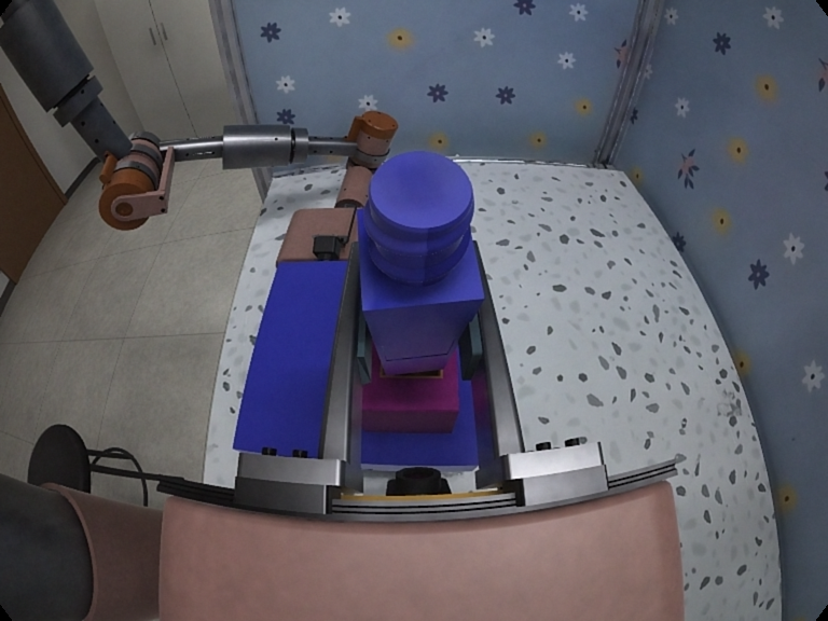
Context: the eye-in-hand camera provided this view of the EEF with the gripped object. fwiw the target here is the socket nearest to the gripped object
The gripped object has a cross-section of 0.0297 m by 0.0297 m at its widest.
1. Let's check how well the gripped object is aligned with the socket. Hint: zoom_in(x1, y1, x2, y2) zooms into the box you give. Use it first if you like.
zoom_in(250, 130, 570, 450)
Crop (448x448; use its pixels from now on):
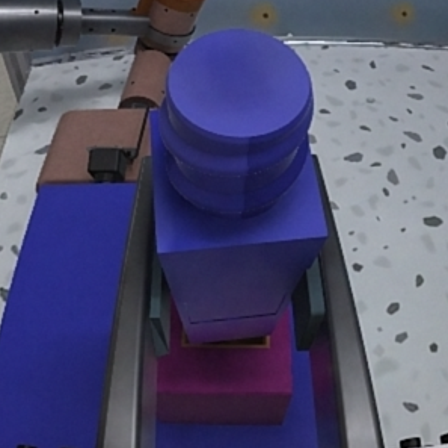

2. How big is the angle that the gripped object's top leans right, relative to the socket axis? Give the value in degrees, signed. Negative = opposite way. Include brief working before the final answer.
Leading end at (226, 300)
50 mm back along its center line: (228, 257)
If it were straight, that would be at (221, 219)
The difference has a component of 5.0 px right
At about 3.55 px/mm, that's 5.0 / 3.55 = 1.4 mm
Its top leans asin(1.4 / 50) = 2° that way, so its leading end points left
=> 2

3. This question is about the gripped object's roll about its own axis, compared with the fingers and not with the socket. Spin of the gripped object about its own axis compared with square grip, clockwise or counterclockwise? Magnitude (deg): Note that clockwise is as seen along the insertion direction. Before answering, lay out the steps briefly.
Across its leading end, its midline runs from (186, 304) to (265, 296)
Square in the fingers, that would run from (186, 301) to (265, 300)
So it's rolled about 5° counterclockwise
=> counterclockwise, 5°

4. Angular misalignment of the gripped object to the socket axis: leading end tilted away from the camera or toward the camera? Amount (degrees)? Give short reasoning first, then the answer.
If it were straight, the gripped object would be seen about 28° from end-on
It's seen about 14° from end-on
Its top leans 28 - 14 = 14° toward the camera, so its leading end points away from the camera
=> away, 14°

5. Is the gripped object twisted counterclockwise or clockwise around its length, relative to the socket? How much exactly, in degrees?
counterclockwise, 8°

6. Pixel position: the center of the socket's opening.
(226, 308)

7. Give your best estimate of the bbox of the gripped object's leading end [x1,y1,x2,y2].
[182, 259, 270, 344]

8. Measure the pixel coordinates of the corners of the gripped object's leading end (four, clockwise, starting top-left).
(182, 267), (260, 259), (270, 335), (190, 344)

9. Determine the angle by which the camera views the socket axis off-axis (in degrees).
27°

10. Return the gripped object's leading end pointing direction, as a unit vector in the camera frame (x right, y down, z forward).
[-0.02, 0.33, 0.94]

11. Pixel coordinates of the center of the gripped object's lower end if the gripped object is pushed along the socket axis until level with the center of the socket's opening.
(226, 308)
